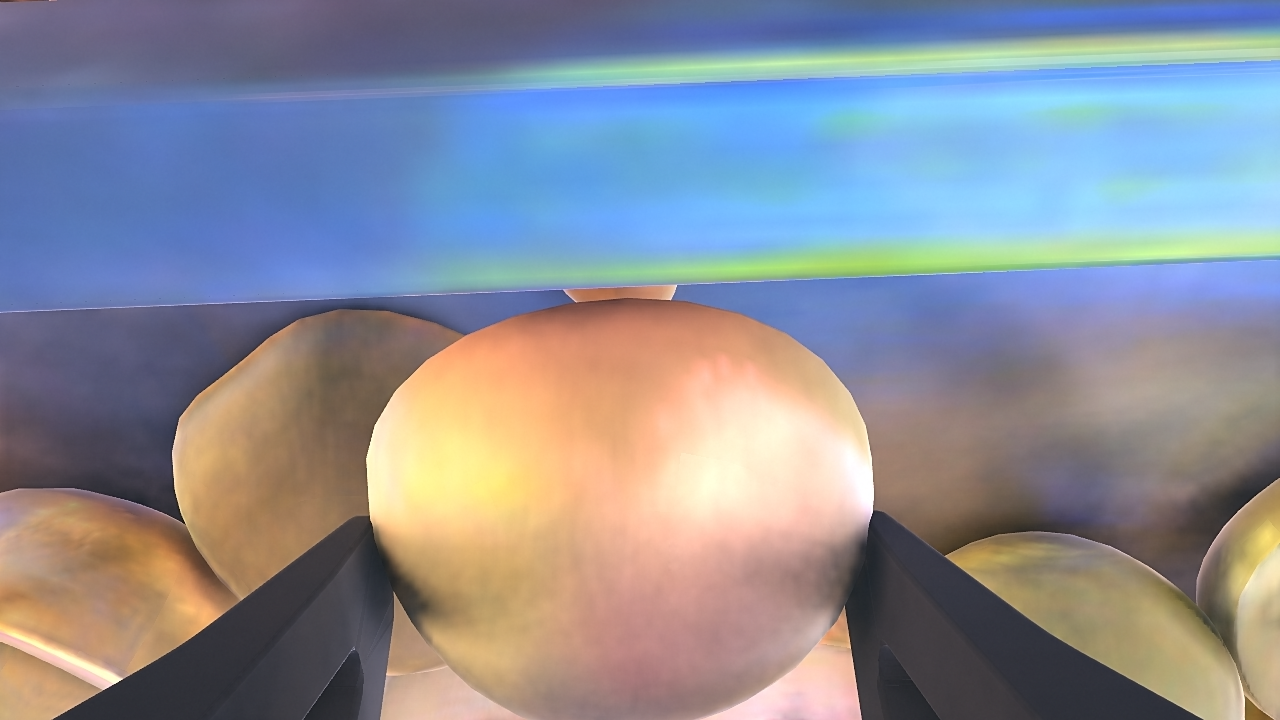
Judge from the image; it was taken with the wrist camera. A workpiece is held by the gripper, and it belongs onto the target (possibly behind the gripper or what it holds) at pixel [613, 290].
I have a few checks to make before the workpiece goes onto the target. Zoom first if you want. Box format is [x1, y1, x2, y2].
[260, 40, 940, 720]
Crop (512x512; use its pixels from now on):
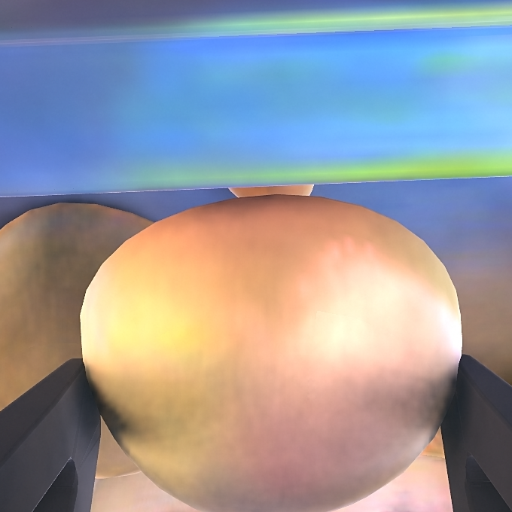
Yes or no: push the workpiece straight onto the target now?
Yes. It's lined up and straight, so slide it straight on.
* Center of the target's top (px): (266, 188)
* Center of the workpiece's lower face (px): (273, 335)
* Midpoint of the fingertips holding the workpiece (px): (270, 389)
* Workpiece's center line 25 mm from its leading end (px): (277, 490)
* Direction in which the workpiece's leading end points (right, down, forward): [-0.03, -0.69, 0.72]
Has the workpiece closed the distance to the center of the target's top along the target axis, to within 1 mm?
No
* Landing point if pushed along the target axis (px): (267, 181)
